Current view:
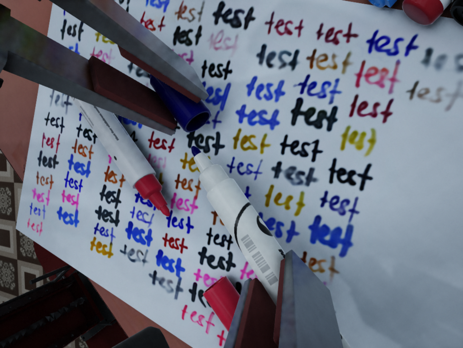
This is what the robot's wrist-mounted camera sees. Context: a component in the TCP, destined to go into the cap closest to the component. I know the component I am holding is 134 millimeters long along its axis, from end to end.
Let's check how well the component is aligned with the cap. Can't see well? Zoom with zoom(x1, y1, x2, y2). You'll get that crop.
zoom(130, 80, 250, 200)
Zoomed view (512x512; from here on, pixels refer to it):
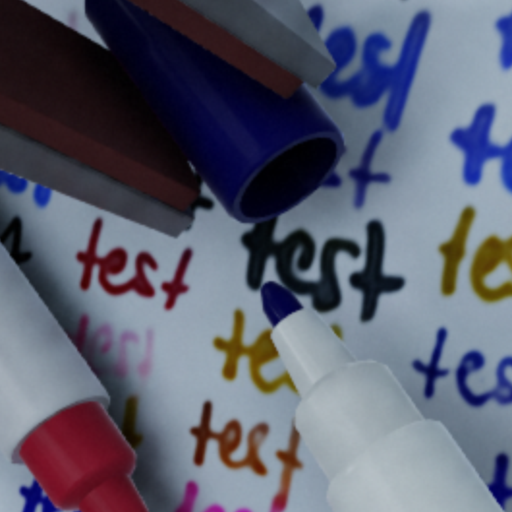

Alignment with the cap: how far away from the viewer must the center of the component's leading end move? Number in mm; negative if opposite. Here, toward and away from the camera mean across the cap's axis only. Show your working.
Leading end at [264, 282], cap at [289, 178]
Gap along the axis ≈ 6.0 mm
Pushed straight in, it lands at [237, 244]
Its miss has a component of 21.4 px away from the viewer
Scale that way ≈ 3.38 px/mm
Offset = 21.4 / 3.38 = 6.3 mm
Answer: -6.3

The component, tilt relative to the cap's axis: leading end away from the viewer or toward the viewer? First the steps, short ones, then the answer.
If it were straight, the component would be seen about 69° from end-on
It's seen about 64° from end-on
Its back end leans 69 - 64 = 5° toward the viewer, so its leading end points away from the viewer
Answer: away

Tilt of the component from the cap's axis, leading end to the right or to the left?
right
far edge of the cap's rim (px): [301, 198]
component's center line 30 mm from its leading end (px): [398, 482]
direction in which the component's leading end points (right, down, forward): [-0.54, -0.78, 0.30]
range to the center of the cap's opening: 15.0 cm
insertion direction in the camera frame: [-0.59, -0.78, 0.20]
